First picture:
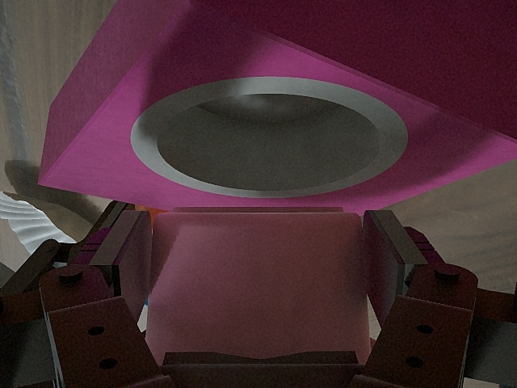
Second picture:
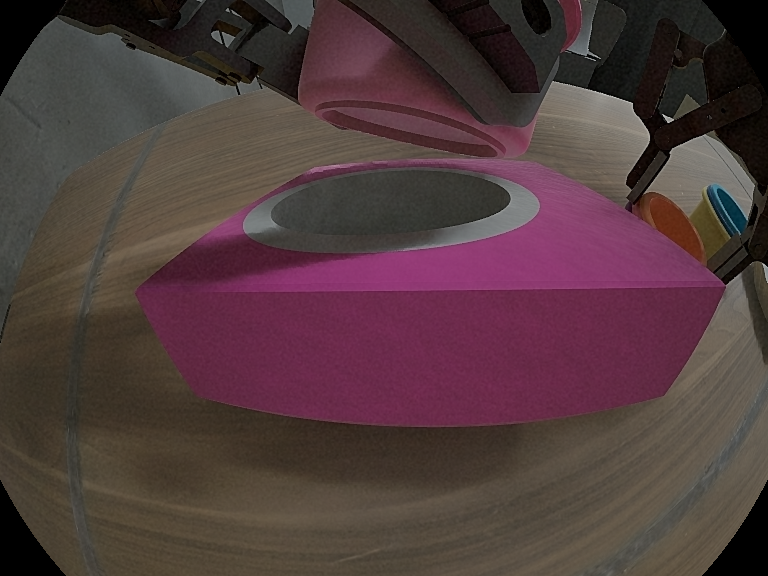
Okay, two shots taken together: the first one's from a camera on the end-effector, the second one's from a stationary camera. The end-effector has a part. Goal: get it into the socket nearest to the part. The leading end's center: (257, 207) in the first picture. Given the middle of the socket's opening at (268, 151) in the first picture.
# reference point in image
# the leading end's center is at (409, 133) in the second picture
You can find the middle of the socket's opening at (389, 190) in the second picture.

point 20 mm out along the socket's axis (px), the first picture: (268, 218)
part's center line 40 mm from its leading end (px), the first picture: (257, 348)
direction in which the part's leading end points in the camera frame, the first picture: [0.00, -1.00, 0.03]
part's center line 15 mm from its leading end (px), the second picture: (422, 80)
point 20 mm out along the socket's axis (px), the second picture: (383, 115)
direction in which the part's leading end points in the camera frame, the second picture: [-0.21, 0.90, 0.38]
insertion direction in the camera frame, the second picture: [0.08, 0.84, 0.53]
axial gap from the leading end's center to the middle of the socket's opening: 14.9 mm
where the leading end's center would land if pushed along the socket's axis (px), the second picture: (413, 189)
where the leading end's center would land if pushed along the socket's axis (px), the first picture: (257, 159)
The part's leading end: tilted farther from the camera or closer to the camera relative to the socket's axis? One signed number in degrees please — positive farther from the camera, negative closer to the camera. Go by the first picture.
-19
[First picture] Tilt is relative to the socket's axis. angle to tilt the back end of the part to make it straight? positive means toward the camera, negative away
+19°
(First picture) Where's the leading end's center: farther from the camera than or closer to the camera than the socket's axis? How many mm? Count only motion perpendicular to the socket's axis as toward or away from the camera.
farther, 5.4 mm
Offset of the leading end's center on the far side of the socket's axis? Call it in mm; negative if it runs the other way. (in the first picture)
5.4
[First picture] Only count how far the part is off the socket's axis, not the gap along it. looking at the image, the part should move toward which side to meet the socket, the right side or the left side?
the right side
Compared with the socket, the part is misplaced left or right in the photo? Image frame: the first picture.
Left
